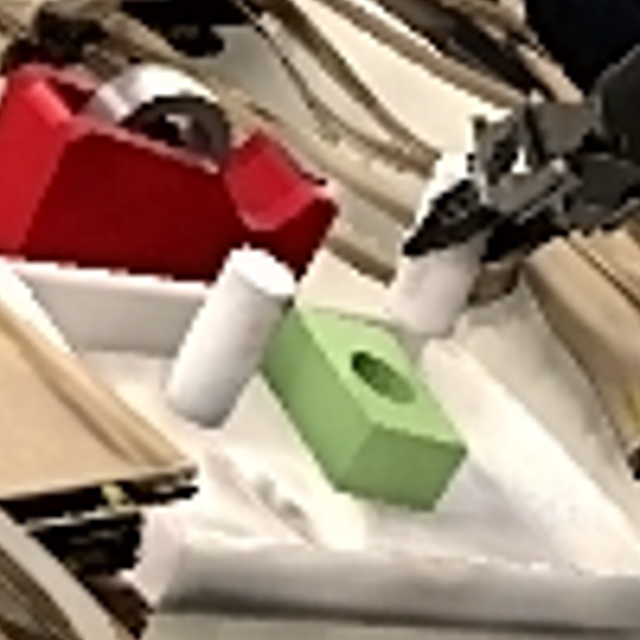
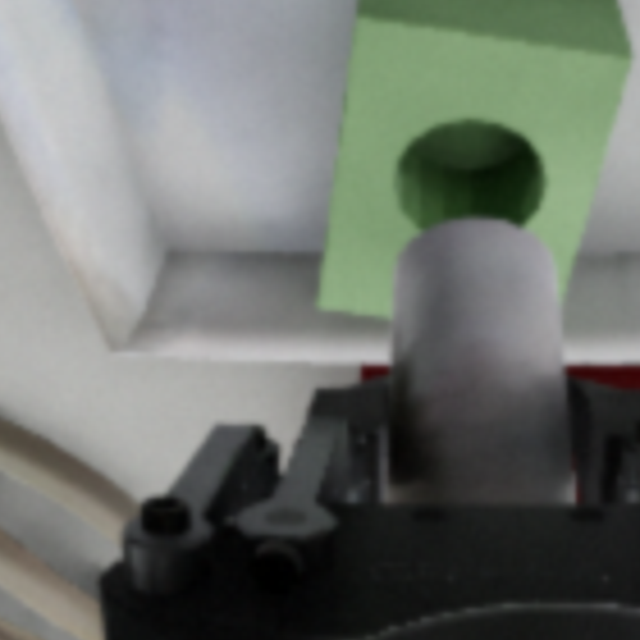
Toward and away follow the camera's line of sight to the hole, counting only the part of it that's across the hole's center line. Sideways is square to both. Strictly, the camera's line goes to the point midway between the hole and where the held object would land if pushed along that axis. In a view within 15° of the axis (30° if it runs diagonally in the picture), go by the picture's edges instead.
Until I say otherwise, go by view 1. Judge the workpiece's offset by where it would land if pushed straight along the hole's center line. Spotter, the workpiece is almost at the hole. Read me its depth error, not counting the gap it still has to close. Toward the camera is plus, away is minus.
+2.0 mm
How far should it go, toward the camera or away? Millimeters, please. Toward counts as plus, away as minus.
-2.0 mm
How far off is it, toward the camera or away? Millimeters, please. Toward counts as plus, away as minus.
+2.0 mm
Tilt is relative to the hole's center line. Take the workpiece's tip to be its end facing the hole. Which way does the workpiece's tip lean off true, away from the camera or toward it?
Toward
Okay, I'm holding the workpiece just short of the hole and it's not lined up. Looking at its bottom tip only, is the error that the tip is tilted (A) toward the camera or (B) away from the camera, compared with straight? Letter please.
A
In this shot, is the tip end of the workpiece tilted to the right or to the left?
It's tilted to the right.
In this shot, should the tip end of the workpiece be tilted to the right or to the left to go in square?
It should be tilted to the left.
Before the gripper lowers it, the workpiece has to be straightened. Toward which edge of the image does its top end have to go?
Right
